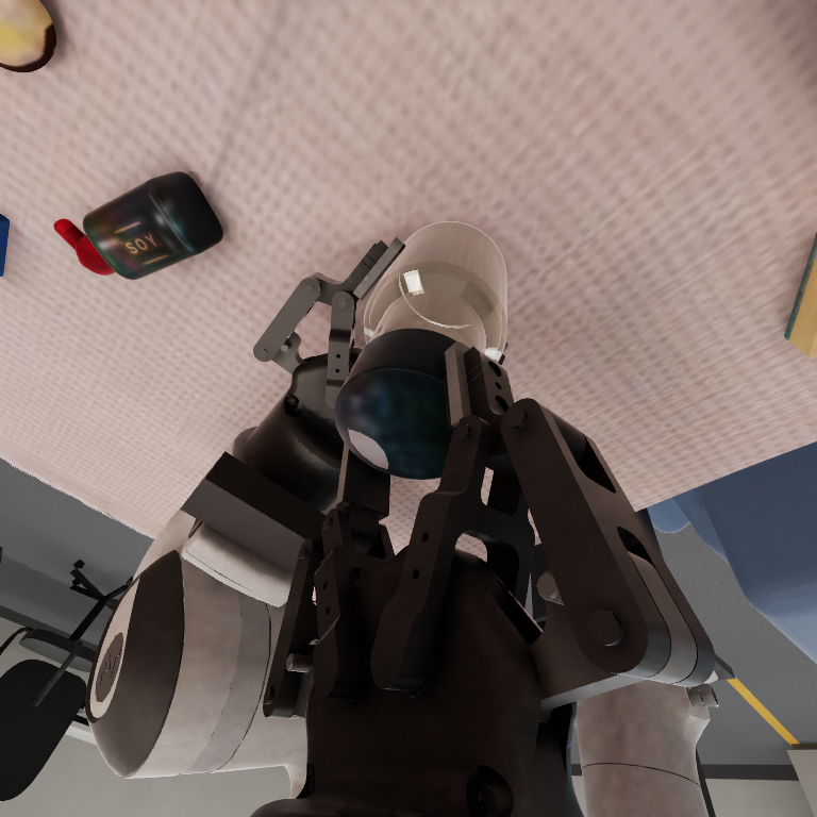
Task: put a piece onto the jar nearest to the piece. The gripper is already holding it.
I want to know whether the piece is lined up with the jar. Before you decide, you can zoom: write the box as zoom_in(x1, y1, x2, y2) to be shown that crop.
zoom_in(340, 280, 560, 500)
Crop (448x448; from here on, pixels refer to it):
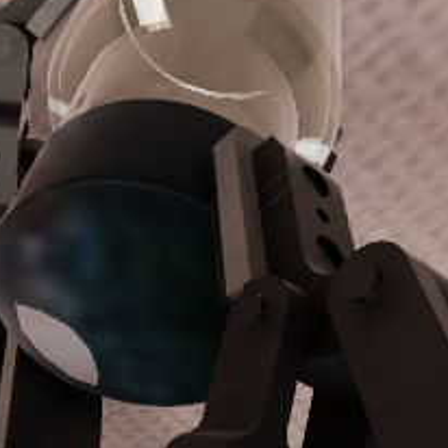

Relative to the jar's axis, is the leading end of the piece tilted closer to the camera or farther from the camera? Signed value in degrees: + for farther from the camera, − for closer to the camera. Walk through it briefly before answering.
If it were straight, the piece would be seen about 37° from end-on
It's seen about 38° from end-on
Its tail end leans 38 - 37 = 1° farther from the camera, so its leading end points closer to the camera
Answer: -1

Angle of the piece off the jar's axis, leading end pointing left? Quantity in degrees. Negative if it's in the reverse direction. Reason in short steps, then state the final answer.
Leading end at (160, 220)
20 mm back along its center line: (142, 279)
If it were straight, that would be at (143, 278)
The difference has a component of 0.7 px left
At about 5.01 px/mm, that's 0.7 / 5.01 = 0.1 mm
Its tail end leans asin(0.1 / 20) = 0° that way
Answer: 0

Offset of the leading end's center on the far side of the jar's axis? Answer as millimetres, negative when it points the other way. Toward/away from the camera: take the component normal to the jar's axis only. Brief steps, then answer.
Leading end at (160, 220), jar at (168, 183)
Gap along the axis ≈ 10.7 mm
Pushed straight on, it lands at (167, 192)
Its miss has a component of 8.9 px farther from the camera
Scale that way ≈ 3.6 px/mm
Offset = 8.9 / 3.6 = 2.5 mm
Answer: 2.5

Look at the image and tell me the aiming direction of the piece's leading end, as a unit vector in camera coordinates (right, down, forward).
[0.19, -0.63, 0.75]

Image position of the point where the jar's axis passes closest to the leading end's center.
(160, 210)
